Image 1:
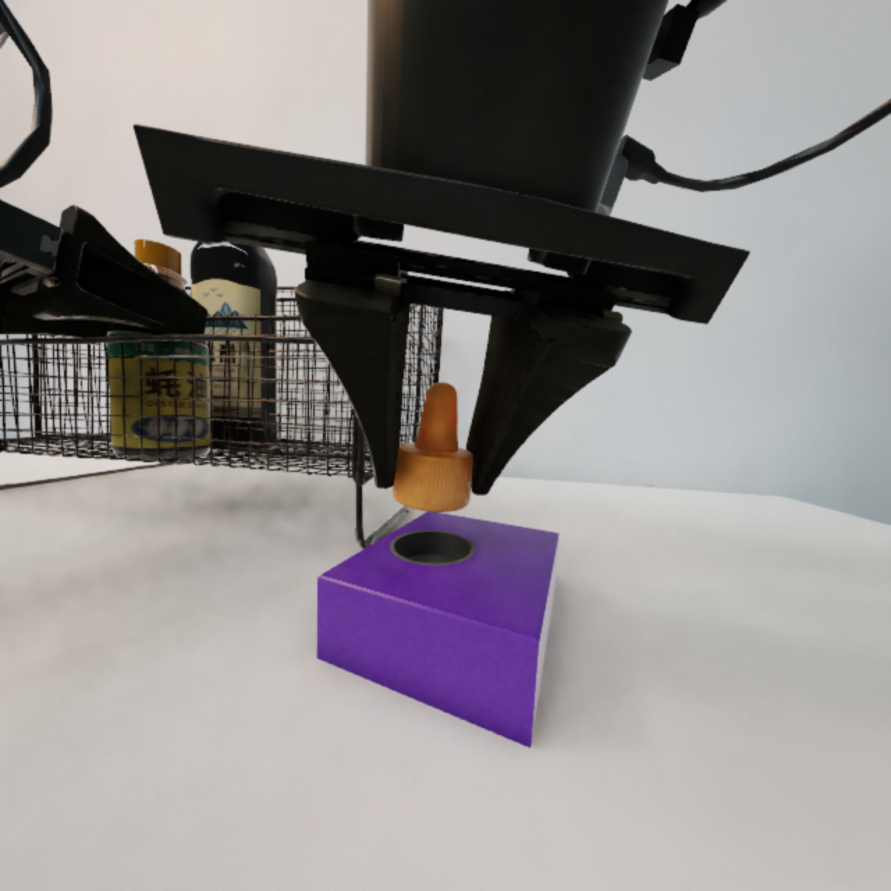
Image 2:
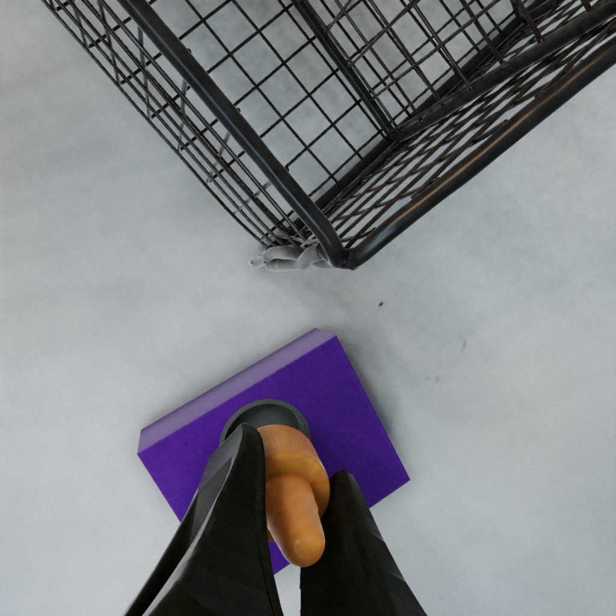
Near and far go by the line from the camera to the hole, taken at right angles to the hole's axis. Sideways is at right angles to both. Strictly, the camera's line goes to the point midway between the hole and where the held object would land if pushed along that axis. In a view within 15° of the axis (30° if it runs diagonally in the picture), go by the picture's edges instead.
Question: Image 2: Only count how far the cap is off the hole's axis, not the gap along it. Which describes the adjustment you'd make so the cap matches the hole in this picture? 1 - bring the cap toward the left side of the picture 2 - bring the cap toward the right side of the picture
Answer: 2
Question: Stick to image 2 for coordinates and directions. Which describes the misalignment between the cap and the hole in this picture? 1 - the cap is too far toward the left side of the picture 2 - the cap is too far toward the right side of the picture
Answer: 1
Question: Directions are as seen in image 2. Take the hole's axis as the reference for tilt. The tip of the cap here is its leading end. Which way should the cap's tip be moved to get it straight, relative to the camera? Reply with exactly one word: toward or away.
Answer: away
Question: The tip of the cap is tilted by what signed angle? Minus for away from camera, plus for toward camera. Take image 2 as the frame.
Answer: +5°
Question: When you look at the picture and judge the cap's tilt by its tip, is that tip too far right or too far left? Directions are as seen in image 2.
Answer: The tip is too far right.
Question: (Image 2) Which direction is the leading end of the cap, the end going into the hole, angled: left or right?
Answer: right
